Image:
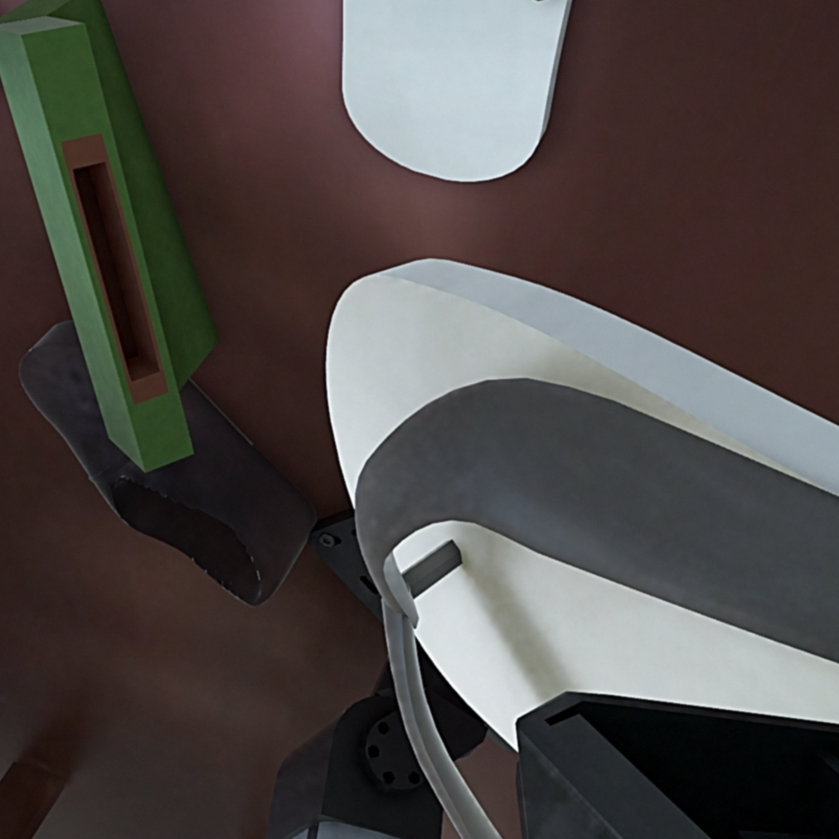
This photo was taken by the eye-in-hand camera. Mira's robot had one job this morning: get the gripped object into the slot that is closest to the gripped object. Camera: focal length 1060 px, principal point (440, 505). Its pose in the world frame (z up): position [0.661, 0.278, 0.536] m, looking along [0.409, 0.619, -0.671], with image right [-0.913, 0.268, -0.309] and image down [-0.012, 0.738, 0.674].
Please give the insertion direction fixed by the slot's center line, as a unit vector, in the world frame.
[0.83, 0.00, -0.56]

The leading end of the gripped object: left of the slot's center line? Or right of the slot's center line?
left

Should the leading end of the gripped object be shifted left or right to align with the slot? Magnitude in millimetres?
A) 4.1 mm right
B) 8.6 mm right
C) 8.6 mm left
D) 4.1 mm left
B

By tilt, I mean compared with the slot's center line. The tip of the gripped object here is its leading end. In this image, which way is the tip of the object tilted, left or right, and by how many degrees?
Right, 5.0 degrees

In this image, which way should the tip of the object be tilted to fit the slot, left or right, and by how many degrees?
Left, 5.0 degrees

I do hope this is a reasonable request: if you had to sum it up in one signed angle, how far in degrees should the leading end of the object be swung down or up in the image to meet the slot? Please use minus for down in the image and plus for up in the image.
+5.7°

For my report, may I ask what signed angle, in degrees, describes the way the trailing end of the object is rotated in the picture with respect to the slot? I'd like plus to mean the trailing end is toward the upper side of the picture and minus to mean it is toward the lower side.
+5.7°

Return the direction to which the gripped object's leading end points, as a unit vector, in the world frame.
[0.79, 0.12, -0.60]

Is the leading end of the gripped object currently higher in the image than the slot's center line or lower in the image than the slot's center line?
higher

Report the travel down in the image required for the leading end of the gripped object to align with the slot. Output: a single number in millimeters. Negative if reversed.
4.7

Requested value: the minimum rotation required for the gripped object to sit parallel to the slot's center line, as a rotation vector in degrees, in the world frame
[-4, -3, -6]
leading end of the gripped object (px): (356, 439)
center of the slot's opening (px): (119, 276)
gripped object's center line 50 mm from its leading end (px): (464, 506)
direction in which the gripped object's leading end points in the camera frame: [-0.51, -0.32, 0.80]
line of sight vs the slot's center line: 24.0 degrees
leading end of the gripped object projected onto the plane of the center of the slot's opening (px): (94, 268)
